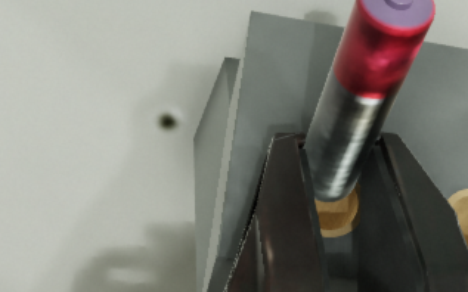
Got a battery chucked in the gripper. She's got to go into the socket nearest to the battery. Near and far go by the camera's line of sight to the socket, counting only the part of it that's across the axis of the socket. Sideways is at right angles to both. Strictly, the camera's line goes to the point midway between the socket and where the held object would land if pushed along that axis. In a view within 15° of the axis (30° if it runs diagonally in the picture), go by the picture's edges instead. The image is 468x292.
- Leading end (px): [324, 178]
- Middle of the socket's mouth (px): [325, 199]
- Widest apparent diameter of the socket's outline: 67 px
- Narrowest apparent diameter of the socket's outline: 58 px
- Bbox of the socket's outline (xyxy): [292, 169, 358, 230]
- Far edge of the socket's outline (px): [337, 173]
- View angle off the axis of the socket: 29.0°

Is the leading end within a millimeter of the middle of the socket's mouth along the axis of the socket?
No
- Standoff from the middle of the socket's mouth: 3.4 mm
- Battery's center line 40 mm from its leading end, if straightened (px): [390, 35]
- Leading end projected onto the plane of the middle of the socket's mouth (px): [319, 187]

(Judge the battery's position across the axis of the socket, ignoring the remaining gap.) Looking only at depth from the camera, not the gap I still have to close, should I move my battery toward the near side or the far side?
Toward the near side.

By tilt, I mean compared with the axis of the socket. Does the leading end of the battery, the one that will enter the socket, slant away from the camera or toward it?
toward

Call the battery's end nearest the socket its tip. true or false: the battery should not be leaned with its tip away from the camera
false

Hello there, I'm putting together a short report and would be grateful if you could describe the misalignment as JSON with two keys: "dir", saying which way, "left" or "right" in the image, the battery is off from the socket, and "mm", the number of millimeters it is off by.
{"dir": "left", "mm": 1.8}
